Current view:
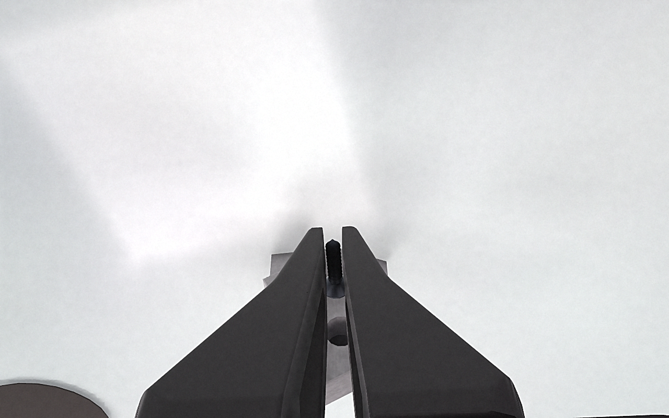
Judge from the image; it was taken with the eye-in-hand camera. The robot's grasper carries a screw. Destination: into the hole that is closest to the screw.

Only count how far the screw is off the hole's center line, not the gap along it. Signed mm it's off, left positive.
0.9 mm
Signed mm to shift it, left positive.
-0.9 mm
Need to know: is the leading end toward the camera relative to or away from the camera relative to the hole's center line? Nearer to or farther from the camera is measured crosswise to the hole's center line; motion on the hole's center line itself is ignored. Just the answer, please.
away
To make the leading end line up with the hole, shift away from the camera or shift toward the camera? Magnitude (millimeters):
4.2 mm toward
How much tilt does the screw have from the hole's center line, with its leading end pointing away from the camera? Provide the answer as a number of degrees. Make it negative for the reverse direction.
-6
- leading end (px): (336, 286)
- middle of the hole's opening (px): (340, 331)
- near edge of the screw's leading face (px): (336, 298)
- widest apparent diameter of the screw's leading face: 29 px
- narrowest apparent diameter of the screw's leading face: 23 px
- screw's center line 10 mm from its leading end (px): (334, 262)
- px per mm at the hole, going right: 3.8
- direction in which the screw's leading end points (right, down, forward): [0.05, 0.66, 0.75]
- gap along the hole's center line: 16.7 mm
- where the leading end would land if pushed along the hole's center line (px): (337, 317)
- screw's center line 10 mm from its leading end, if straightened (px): (335, 266)
